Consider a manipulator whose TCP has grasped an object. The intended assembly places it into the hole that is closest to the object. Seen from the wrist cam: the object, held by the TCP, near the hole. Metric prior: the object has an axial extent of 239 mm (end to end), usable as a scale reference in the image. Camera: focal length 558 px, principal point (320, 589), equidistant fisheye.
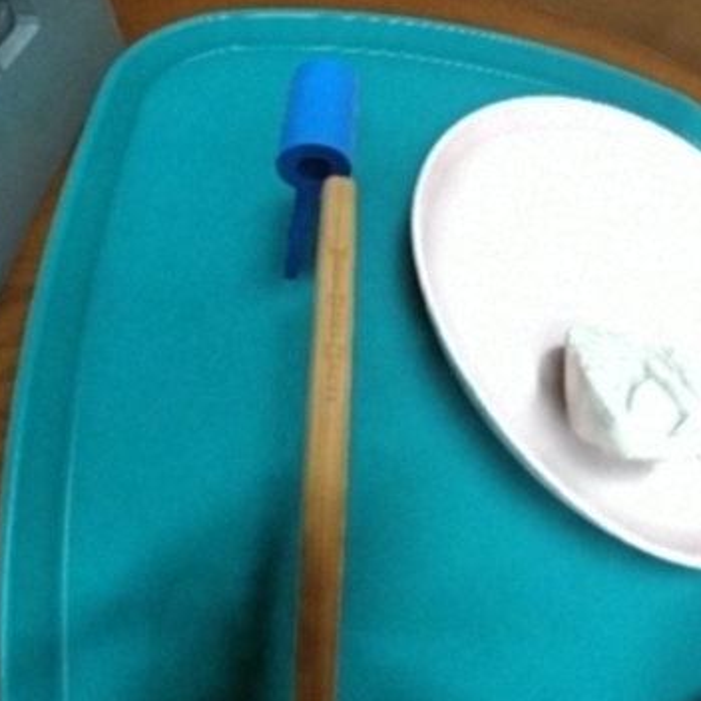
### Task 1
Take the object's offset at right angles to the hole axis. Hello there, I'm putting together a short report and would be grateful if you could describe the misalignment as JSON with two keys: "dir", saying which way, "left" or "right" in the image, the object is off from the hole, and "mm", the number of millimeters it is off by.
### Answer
{"dir": "right", "mm": 6.1}

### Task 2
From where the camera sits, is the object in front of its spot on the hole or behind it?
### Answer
in front

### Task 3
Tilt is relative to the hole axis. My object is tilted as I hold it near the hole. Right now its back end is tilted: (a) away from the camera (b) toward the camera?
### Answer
b

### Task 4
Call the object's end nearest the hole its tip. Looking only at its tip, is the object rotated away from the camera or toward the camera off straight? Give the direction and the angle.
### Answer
Away from the camera, 2°
